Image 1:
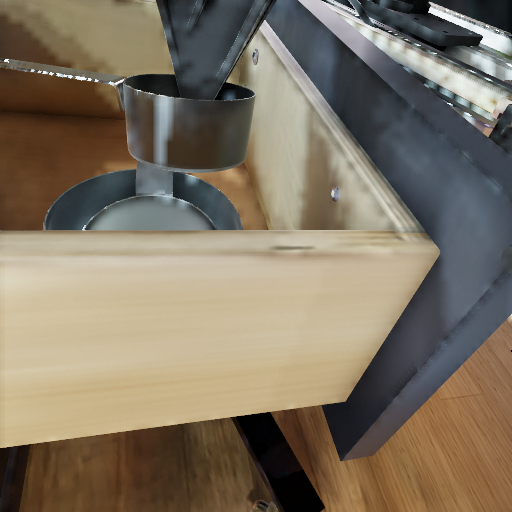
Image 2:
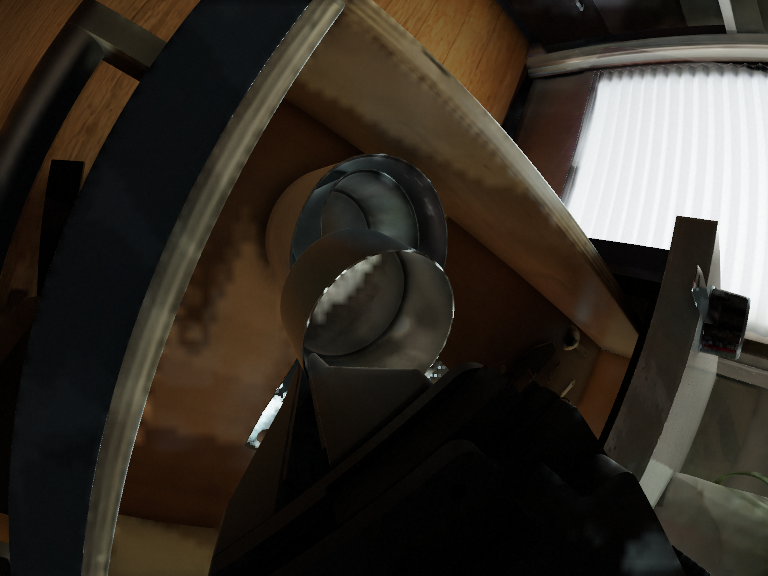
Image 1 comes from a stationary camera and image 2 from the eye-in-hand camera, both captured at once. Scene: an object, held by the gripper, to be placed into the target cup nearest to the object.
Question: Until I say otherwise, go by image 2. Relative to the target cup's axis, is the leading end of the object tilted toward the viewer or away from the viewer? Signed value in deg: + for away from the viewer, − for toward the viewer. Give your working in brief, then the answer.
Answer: Leading end at (347, 296)
30 mm back along its center line: (387, 334)
If it were straight, that would be at (397, 316)
The difference has a component of 2.9 px toward the viewer
At about 2.46 px/mm, that's 2.9 / 2.46 = 1.2 mm
Its tail end leans asin(1.2 / 30) = 2° that way, so its leading end points away from the viewer
Answer: +2
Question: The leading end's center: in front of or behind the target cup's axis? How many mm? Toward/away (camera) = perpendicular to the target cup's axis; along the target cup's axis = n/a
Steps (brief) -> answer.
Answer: Image 2: leading end at (347, 296), target cup at (376, 249)
Image 1: leading end at (187, 154), target cup at (152, 222)
Let g be the gap along the axis, d the offset away from image 2's camera, and s the offset downward in image 2
s ≈ 21.6 mm
In image 2 it looks -7.2 mm out along the axis: 0.58 g + 0.81 d - 0.09 s = -7.2
In image 1 it looks 31.5 mm out along the axis: 0.77 g - 0.14 d + 0.62 s = 31.5
Solving: g = 19.8 mm, d = -20.6 mm
Answer: 20.6 mm in front
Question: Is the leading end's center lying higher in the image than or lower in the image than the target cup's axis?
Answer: lower
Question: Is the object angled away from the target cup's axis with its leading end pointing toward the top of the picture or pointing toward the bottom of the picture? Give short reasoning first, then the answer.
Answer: Leading end at (347, 296)
30 mm back along its center line: (387, 334)
If it were straight, that would be at (397, 316)
The difference has a component of 19.7 px toward the bottom of the picture
At about 3.2 px/mm, that's 19.7 / 3.2 = 6.2 mm
Its tail end leans asin(6.2 / 30) = 12° that way, so its leading end points toward the top of the picture
Answer: up
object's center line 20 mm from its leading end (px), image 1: (189, 110)
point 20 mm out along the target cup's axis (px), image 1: (152, 184)
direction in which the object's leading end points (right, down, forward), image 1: [-0.13, 0.85, 0.51]
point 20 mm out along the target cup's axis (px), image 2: (404, 254)
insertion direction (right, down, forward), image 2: [-0.58, -0.19, 0.79]
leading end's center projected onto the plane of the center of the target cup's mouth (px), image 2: (323, 286)
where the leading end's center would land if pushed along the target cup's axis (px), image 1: (184, 190)
